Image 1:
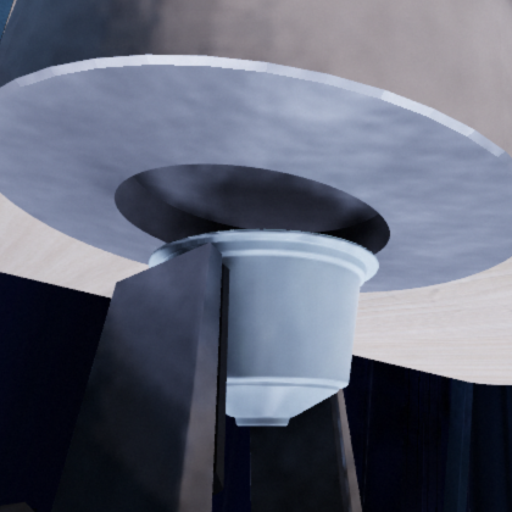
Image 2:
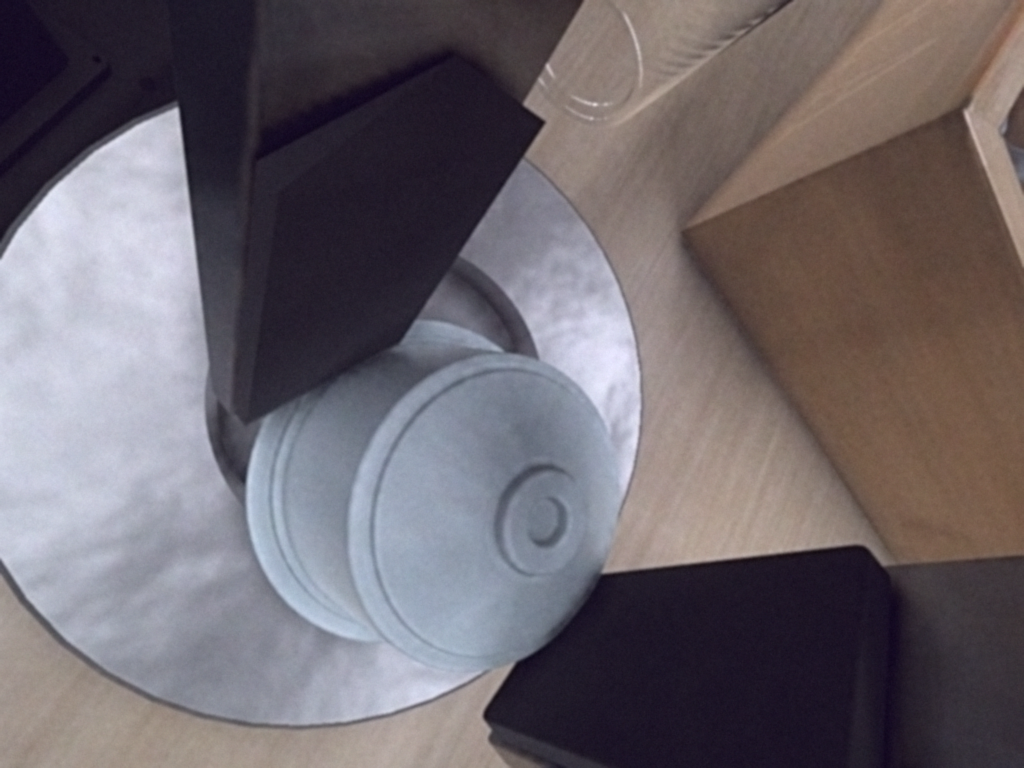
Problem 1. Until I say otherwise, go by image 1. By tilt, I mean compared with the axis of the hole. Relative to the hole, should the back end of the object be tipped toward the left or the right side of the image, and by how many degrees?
Toward the left side, 7 degrees
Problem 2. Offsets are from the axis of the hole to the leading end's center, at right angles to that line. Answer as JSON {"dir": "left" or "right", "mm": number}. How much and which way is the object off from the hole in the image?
{"dir": "right", "mm": 4.0}
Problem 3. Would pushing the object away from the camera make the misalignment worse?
Yes
